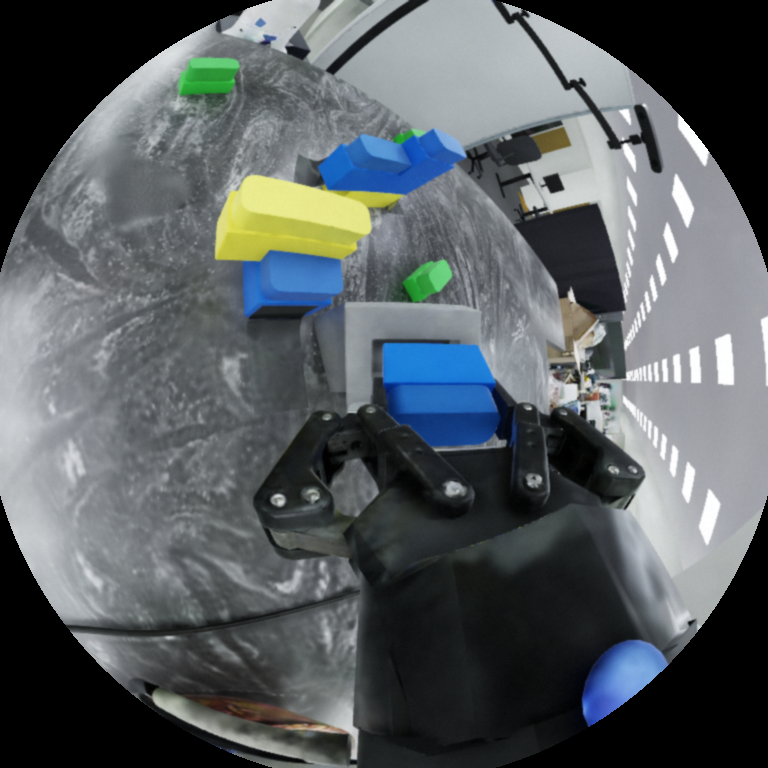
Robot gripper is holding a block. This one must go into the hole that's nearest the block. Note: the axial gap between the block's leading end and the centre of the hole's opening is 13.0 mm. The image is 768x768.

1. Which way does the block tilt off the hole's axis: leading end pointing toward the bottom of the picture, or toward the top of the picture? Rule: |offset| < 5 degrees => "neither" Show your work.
Leading end at (429, 362)
50 mm back along its center line: (442, 418)
If it were straight, that would be at (454, 393)
The difference has a component of 27.0 px toward the bottom of the picture
At about 1.7 px/mm, that's 27.0 / 1.7 = 15.9 mm
Its tail end leans asin(15.9 / 50) = 19° that way, so its leading end points toward the top of the picture
Answer: up
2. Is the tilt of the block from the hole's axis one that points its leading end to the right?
yes
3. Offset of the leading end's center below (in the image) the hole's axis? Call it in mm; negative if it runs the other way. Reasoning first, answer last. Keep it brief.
Leading end at (429, 362), hole at (416, 361)
Gap along the axis ≈ 13.0 mm
Pushed straight in, it lands at (424, 357)
Its miss has a component of 3.8 px toward the top of the picture
Scale that way ≈ 1.33 px/mm
Offset = 3.8 / 1.33 = 2.9 mm
Answer: -2.9
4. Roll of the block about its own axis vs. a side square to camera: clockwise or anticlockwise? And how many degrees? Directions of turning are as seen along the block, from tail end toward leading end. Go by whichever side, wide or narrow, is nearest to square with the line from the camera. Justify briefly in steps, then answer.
Across its leading end, its midline runs from (382, 362) to (473, 363)
Square to the camera, that would run from (384, 373) to (474, 352)
So it's rolled about 17° clockwise
Answer: 17 degrees clockwise
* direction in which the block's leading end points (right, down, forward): [-0.01, -0.66, 0.75]
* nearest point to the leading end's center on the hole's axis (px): (420, 367)
